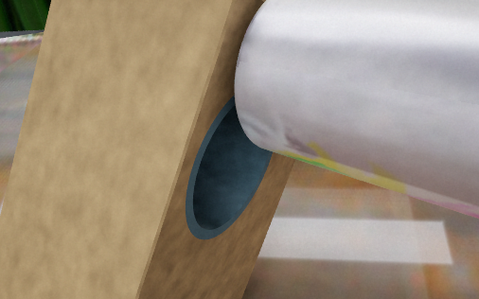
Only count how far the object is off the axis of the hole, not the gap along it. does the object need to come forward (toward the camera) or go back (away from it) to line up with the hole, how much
back, 7.6 mm

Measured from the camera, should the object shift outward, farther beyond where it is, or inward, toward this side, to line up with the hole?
Outward

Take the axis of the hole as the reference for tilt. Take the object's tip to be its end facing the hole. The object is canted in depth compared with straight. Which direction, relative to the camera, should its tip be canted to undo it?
Toward the camera

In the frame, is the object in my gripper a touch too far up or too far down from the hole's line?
up

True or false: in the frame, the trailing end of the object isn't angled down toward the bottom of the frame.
True

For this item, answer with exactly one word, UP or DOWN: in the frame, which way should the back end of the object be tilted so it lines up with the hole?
DOWN

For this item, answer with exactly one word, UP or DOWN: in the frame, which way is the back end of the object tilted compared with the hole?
UP
